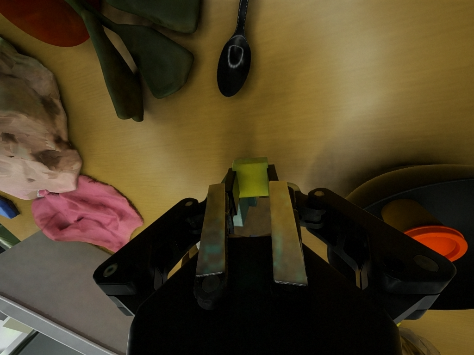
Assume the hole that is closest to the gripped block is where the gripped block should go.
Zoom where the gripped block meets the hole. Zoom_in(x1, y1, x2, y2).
zoom_in(190, 150, 320, 280)
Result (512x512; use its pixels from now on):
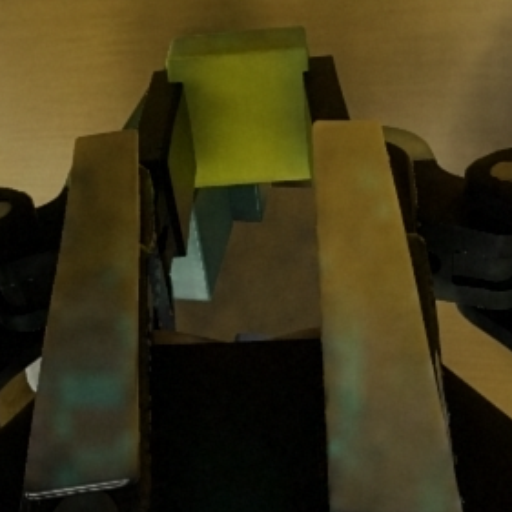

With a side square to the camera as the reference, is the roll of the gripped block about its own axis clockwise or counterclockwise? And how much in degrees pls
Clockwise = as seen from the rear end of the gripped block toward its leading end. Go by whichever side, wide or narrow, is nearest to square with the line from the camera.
4° clockwise

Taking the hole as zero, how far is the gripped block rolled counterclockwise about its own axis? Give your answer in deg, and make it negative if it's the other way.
11

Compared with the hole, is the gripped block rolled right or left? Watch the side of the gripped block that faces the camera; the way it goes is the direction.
right

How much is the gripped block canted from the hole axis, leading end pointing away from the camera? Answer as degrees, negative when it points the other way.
-1

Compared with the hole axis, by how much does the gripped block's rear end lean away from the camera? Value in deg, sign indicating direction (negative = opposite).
1

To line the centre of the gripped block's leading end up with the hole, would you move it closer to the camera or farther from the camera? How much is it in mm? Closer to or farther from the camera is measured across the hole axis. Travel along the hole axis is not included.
2.9 mm closer

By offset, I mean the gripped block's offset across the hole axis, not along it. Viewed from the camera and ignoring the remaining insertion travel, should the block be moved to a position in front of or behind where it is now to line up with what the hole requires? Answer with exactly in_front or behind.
in_front
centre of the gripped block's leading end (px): (250, 171)
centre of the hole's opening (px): (289, 360)
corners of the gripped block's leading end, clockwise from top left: (192, 160), (311, 152), (315, 182), (187, 190)
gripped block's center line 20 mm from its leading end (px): (241, 94)
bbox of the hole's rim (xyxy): [224, 331, 354, 393]
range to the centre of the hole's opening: 19.8 cm
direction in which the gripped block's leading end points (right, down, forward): [0.14, 0.87, 0.48]
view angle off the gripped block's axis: 56°
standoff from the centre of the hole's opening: 60.7 mm
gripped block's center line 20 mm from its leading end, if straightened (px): (240, 95)
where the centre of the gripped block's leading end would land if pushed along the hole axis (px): (276, 352)
